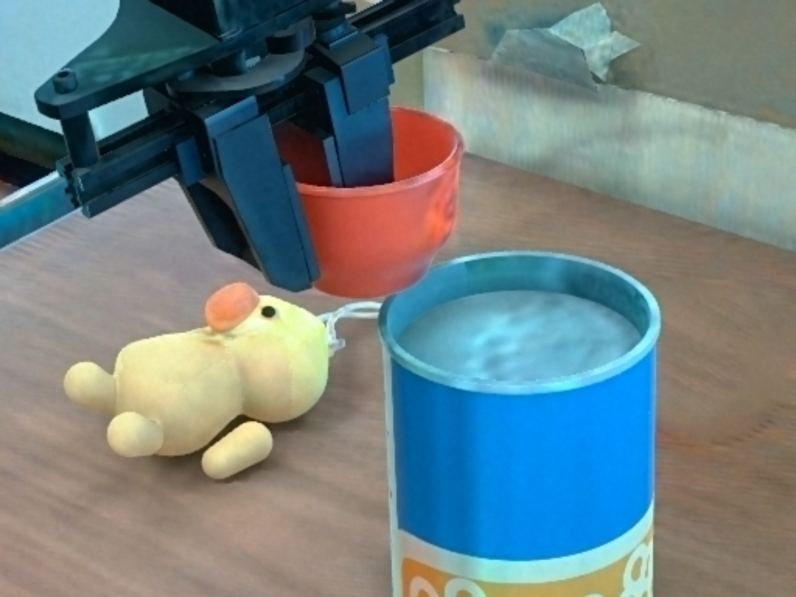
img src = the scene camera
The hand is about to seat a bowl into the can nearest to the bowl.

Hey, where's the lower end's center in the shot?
[366, 274]
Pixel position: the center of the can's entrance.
[518, 314]
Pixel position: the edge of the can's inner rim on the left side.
[386, 318]
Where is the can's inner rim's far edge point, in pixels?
[513, 254]
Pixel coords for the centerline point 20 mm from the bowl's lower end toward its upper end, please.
[361, 194]
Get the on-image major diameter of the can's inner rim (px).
263 px
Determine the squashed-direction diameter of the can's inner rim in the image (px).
124 px
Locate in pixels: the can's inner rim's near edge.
[524, 380]
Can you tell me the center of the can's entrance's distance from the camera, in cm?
58.4 cm
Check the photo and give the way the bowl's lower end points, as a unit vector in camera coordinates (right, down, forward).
[0.06, 0.89, 0.46]
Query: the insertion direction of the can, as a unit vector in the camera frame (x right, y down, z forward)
[0.03, 0.88, 0.47]
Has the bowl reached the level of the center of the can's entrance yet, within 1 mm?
No
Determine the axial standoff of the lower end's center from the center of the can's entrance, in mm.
9.0 mm
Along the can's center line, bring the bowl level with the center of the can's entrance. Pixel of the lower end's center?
[368, 309]
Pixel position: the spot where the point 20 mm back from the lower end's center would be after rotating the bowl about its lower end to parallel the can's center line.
[363, 194]
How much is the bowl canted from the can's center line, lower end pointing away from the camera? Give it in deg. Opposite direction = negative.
-1
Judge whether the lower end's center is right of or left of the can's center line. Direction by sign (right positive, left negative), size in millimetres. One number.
-34.2
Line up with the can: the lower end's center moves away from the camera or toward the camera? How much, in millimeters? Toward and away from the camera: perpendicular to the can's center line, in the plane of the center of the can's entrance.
Toward, 4.6 mm
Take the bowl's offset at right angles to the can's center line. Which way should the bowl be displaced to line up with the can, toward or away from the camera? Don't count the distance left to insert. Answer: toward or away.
toward
